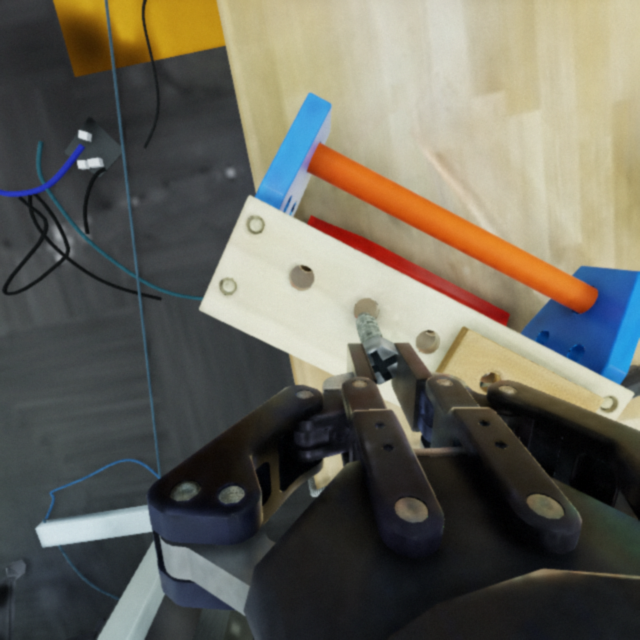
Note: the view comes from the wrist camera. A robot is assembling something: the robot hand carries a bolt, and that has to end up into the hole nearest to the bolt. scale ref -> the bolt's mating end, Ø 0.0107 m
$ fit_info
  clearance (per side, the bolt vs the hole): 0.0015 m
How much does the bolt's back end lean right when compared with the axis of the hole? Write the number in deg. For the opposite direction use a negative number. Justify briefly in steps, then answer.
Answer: Leading end at (364, 317)
50 mm back along its center line: (380, 364)
If it were straight, that would be at (375, 341)
The difference has a component of 5.8 px right
At about 2.35 px/mm, that's 5.8 / 2.35 = 2.5 mm
Its back end leans asin(2.5 / 50) = 3° that way, so its leading end points left
=> +3
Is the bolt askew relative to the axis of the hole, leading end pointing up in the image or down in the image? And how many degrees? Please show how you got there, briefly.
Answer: Leading end at (364, 317)
50 mm back along its center line: (380, 364)
If it were straight, that would be at (375, 341)
The difference has a component of 23.7 px down in the image
At about 2.26 px/mm, that's 23.7 / 2.26 = 10.5 mm
Its back end leans asin(10.5 / 50) = 12° that way, so its leading end points up in the image
=> 12 degrees up
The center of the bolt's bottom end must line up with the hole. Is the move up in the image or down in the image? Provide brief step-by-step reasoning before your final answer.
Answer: Leading end at (364, 317), hole at (366, 310)
Gap along the axis ≈ 5.9 mm
Pushed straight in, it lands at (362, 315)
Its miss has a component of 4.8 px down in the image
Scale that way ≈ 1.74 px/mm
Offset = 4.8 / 1.74 = 2.8 mm
=> Up
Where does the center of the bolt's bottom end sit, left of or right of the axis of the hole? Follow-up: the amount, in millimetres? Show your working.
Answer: Leading end at (364, 317), hole at (366, 310)
Gap along the axis ≈ 5.9 mm
Pushed straight in, it lands at (362, 315)
Its miss has a component of 3.3 px left
Scale that way ≈ 1.78 px/mm
Offset = 3.3 / 1.78 = 1.9 mm
=> 1.9 mm left
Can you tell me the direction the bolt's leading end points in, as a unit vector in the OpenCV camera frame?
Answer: [-0.04, -0.41, 0.91]
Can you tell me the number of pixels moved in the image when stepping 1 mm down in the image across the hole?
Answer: 1.7
